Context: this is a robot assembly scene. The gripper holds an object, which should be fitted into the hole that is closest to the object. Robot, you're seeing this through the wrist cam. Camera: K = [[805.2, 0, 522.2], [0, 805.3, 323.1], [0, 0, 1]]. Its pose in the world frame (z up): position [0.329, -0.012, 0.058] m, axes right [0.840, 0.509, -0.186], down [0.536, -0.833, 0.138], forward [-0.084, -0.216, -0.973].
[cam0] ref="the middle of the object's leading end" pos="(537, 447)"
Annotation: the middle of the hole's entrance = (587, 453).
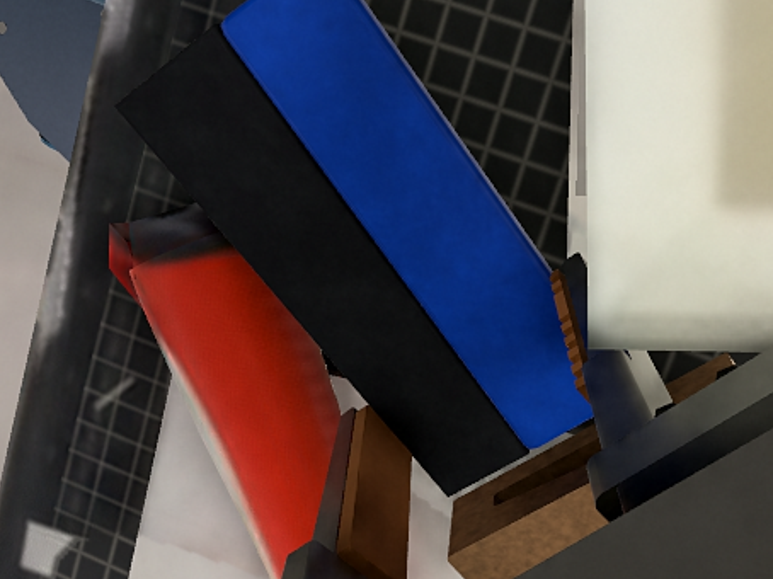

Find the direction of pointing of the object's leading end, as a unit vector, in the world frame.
[0.86, -0.43, -0.28]

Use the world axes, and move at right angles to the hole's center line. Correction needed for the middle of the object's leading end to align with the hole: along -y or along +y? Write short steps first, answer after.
Move right ≈ 7.5 mm, along [0.33, 0.90, -0.29]
Move to the far side ≈ -1.7 mm, along [-0.45, -0.11, -0.88]
y: 7.5 × 0.9 + -1.7 × -0.11 = 6.9 mm
=> +y

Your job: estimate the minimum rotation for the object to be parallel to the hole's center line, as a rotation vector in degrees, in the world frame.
[2, 5, 0]

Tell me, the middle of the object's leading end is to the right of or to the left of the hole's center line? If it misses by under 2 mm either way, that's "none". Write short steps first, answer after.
Leading end at (537, 447), hole at (587, 453)
Gap along the axis ≈ 7.5 mm
Pushed straight in, it lands at (556, 472)
Its miss has a component of 35.7 px left
Scale that way ≈ 4.78 px/mm
Offset = 35.7 / 4.78 = 7.5 mm
=> Left

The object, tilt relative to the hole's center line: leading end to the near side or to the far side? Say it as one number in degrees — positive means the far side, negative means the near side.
-5

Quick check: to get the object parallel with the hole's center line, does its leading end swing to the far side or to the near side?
Far side
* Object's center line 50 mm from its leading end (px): (391, 252)
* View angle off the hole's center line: 57 deg
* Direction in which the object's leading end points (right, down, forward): [0.55, 0.78, 0.29]
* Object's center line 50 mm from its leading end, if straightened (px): (389, 260)
